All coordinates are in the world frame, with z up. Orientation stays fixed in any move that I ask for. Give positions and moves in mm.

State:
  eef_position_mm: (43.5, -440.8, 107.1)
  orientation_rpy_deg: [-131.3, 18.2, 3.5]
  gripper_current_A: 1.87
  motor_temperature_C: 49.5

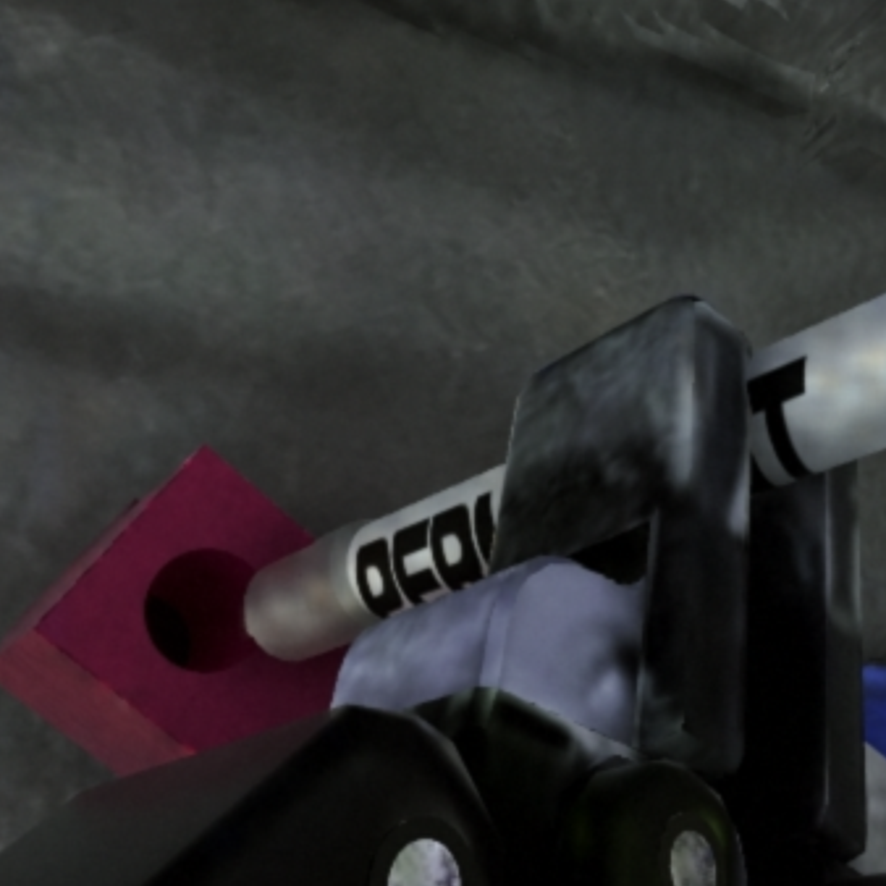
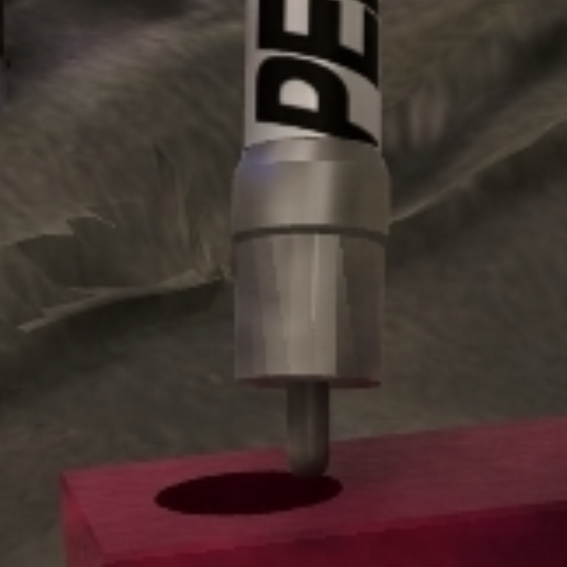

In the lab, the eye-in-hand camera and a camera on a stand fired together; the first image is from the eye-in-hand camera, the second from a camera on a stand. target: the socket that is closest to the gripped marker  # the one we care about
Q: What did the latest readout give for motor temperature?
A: 49.5 C
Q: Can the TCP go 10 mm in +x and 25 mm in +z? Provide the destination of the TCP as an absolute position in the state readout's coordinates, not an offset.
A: (53.5, -440.8, 132.1)
